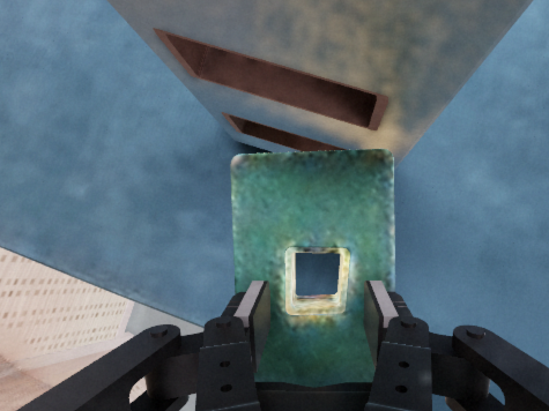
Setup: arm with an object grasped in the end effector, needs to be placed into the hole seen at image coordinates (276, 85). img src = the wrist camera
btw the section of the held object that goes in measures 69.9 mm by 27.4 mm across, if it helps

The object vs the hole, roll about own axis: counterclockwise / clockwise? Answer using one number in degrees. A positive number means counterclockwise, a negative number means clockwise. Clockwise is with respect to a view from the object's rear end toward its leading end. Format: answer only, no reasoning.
-3

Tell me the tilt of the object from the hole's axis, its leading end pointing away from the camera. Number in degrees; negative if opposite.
-2

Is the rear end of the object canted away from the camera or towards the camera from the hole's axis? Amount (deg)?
Away, 2 degrees

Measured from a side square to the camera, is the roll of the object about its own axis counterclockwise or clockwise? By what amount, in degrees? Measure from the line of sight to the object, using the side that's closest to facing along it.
Counterclockwise, 1 degree

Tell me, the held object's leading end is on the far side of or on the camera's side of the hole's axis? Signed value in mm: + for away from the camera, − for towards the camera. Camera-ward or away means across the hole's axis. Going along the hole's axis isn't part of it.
29.3

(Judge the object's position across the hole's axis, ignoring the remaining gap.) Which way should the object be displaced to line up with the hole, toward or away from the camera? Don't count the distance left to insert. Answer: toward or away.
toward

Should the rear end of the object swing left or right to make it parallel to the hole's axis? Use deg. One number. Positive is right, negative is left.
-19

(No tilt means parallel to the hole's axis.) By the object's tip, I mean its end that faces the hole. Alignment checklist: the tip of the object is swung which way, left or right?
left

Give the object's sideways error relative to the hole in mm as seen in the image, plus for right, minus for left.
+21.9 mm
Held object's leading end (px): (312, 154)
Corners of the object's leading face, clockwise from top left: (233, 151), (391, 147), (380, 156), (246, 160)
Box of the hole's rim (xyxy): [163, 32, 378, 127]
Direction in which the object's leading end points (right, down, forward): [-0.02, -0.99, -0.14]
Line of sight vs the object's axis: 82 degrees
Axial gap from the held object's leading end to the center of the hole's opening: 12.5 mm
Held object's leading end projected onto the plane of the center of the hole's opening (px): (320, 127)
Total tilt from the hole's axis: 20 degrees
